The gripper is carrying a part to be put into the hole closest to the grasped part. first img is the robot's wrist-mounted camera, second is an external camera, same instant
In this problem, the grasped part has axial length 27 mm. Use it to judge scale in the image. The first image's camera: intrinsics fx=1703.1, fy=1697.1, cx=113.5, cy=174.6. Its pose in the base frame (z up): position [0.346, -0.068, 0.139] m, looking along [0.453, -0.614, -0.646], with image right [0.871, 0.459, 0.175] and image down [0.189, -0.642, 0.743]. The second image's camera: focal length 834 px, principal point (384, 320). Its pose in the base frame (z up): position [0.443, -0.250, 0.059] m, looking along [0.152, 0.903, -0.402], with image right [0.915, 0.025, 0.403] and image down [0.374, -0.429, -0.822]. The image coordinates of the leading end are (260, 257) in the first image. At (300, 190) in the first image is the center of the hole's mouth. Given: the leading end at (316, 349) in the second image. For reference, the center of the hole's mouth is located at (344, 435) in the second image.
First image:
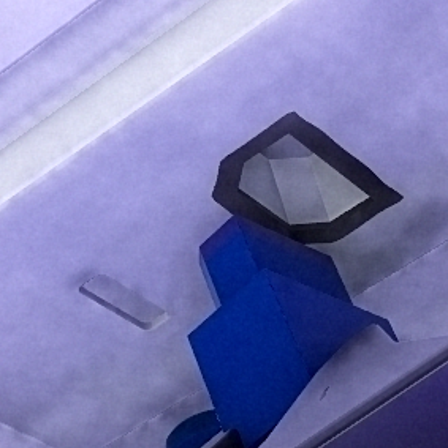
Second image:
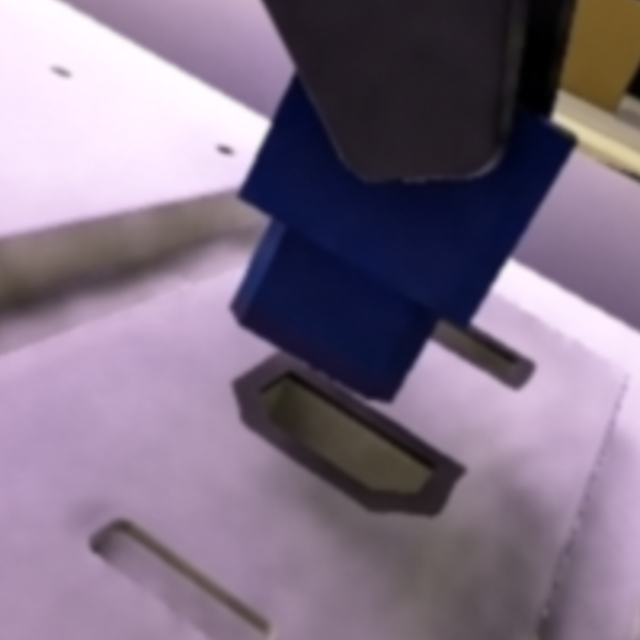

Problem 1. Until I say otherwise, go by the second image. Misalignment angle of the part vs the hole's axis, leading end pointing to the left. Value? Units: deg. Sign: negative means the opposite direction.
3
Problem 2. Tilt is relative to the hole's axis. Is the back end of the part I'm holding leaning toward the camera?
No.
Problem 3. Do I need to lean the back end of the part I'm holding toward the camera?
Yes.
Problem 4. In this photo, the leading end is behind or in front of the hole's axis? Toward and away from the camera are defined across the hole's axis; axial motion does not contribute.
in front
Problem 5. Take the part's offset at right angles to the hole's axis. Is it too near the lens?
Yes
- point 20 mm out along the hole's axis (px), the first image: (345, 326)
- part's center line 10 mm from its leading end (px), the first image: (289, 325)
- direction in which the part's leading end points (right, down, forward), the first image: [-0.26, -0.71, 0.66]
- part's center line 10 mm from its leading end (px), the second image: (366, 253)
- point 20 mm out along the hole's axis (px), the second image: (431, 261)
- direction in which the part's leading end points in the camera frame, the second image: [-0.46, 0.83, 0.33]
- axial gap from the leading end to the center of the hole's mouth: 9 mm
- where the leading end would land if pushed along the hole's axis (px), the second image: (279, 429)
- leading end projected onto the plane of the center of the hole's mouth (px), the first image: (241, 196)
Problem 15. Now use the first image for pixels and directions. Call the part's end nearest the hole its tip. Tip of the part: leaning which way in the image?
Left
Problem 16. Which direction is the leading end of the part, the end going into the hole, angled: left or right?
left
